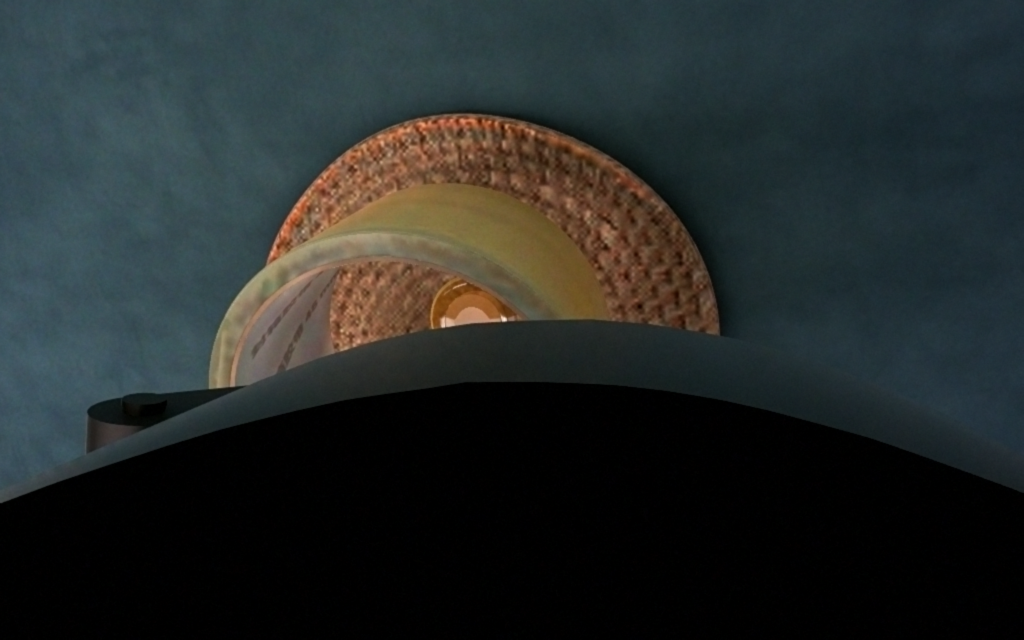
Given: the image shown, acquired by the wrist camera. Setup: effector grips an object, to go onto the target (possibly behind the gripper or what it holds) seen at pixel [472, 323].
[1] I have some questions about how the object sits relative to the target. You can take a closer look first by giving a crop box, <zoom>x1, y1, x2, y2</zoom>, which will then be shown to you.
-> <zoom>200, 0, 710, 510</zoom>
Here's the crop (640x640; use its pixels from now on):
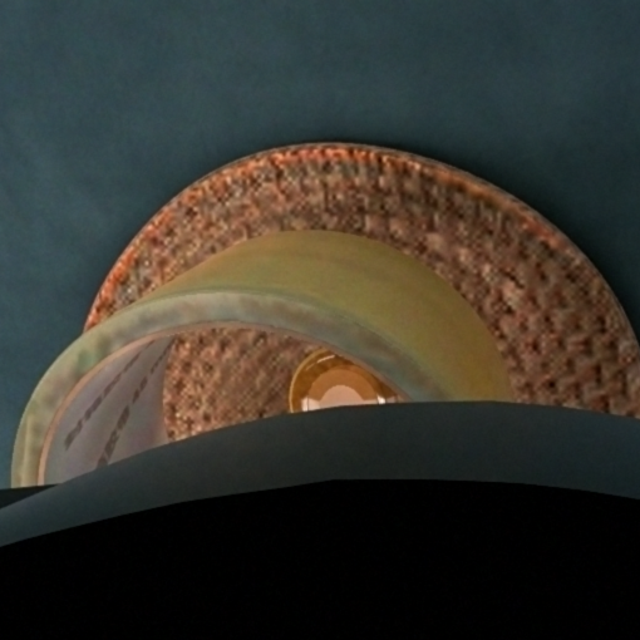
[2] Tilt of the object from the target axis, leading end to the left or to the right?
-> left
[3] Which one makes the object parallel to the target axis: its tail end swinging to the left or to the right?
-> left
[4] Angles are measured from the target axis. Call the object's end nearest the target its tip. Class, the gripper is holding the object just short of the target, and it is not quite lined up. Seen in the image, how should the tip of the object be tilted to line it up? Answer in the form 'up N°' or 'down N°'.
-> down 8°
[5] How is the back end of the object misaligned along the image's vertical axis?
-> Tilted down
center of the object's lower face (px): (321, 423)
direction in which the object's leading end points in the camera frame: [0.15, -0.37, 0.92]
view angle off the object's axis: 27°
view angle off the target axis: 21°
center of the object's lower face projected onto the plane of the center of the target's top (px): (341, 405)
